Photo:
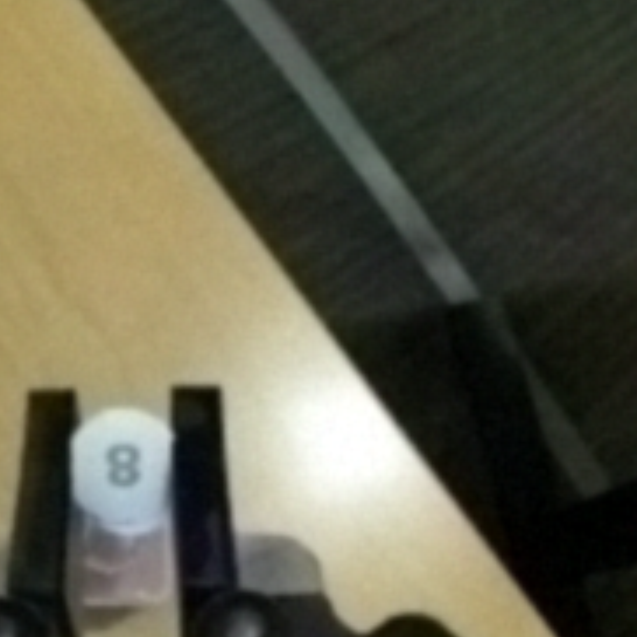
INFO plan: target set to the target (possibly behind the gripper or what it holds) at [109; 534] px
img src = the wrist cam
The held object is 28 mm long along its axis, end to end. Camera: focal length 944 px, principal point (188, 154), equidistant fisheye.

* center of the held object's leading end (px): (130, 483)
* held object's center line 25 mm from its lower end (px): (124, 467)
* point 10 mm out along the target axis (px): (110, 530)
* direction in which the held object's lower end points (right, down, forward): [-0.02, 0.43, 0.90]
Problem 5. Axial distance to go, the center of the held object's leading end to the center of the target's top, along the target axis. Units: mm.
Hard to tell from nearly end-on: probably 18 to 38 mm. A side view would settle it.
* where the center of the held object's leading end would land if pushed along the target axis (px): (127, 499)
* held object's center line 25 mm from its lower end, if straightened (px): (135, 461)
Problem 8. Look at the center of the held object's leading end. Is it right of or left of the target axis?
right
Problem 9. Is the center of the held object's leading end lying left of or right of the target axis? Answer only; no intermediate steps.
right
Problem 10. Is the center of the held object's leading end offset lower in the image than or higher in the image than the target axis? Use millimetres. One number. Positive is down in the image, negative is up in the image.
-7.0
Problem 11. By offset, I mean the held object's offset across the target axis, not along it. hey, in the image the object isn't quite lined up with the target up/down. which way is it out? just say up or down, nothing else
up
